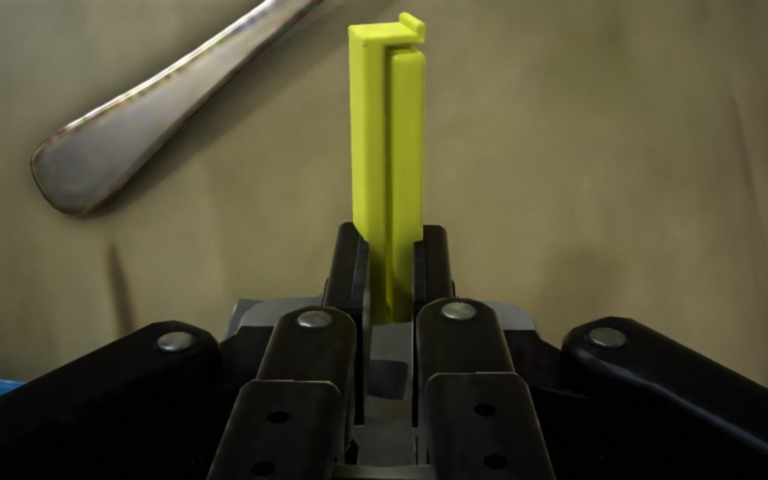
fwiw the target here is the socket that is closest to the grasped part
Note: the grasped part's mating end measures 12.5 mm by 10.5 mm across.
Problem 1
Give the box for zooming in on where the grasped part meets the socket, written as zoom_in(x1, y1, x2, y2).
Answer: zoom_in(180, 30, 630, 480)
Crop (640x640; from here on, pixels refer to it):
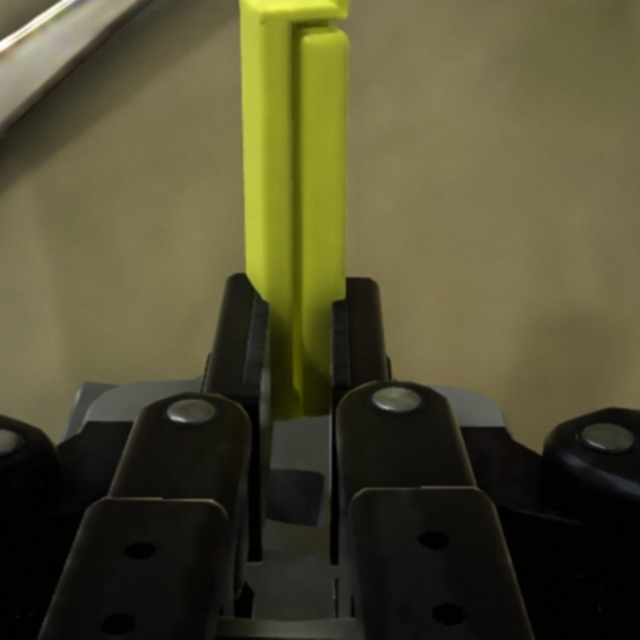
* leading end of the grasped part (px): [294, 405]
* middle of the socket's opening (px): [284, 494]
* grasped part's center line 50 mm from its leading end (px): [292, 36]
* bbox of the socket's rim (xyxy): [241, 468, 325, 526]
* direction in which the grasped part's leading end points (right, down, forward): [0.01, 0.91, 0.42]
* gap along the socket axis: 14 mm
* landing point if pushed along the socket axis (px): [282, 491]
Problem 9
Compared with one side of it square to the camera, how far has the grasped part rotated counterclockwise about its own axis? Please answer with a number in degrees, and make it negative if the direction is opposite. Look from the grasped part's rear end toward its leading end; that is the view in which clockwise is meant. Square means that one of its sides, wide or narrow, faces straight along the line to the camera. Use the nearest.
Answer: 16
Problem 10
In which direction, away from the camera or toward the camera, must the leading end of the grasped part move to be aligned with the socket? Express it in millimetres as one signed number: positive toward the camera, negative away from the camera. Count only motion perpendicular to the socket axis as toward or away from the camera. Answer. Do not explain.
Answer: 1
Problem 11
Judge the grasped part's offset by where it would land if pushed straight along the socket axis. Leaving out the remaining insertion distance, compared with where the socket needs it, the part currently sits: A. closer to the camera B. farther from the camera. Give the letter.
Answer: B
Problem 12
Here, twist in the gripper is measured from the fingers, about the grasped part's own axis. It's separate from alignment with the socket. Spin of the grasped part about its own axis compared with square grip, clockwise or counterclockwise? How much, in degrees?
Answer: counterclockwise, 17 degrees
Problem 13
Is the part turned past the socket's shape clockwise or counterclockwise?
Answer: counterclockwise
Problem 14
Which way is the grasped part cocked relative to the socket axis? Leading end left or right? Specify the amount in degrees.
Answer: right, 7 degrees
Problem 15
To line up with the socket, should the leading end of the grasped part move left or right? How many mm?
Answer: 0 mm
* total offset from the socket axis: 1 mm
